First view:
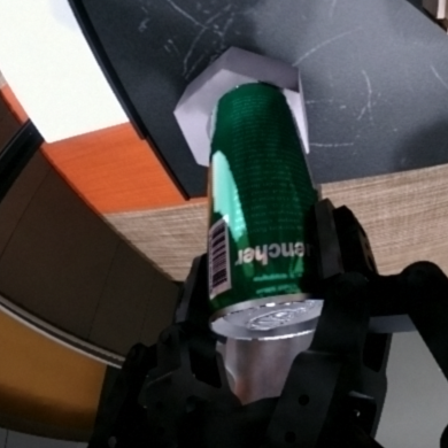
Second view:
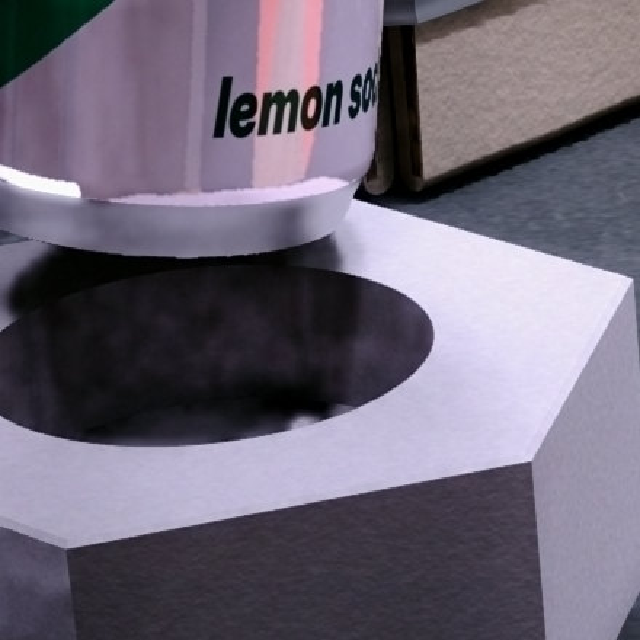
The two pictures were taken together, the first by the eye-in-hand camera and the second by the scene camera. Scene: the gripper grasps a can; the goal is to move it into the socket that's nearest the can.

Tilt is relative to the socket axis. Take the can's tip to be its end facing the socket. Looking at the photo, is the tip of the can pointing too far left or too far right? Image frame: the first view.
It's pointing too far left.
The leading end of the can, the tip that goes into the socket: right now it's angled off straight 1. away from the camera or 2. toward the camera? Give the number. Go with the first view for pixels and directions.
1
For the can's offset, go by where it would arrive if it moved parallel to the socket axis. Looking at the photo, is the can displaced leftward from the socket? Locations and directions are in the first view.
No
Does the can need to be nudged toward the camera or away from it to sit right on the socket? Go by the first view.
Away from it
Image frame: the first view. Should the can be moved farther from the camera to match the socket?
Yes
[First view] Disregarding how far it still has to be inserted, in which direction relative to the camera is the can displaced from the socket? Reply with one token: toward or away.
toward
